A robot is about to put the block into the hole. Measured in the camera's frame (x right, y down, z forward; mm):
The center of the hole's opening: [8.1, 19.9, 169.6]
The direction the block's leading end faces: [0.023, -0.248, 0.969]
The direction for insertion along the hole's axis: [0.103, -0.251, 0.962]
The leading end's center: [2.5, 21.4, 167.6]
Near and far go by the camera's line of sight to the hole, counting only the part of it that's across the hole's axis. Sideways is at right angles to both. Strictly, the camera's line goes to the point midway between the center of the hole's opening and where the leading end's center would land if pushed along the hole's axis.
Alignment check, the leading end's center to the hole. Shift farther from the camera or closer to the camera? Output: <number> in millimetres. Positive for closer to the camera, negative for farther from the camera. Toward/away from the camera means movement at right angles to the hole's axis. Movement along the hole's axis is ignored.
2
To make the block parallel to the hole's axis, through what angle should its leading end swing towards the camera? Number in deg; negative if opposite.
1.1
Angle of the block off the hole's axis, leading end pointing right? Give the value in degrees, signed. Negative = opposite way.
-4.5
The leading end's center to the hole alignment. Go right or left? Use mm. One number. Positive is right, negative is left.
5
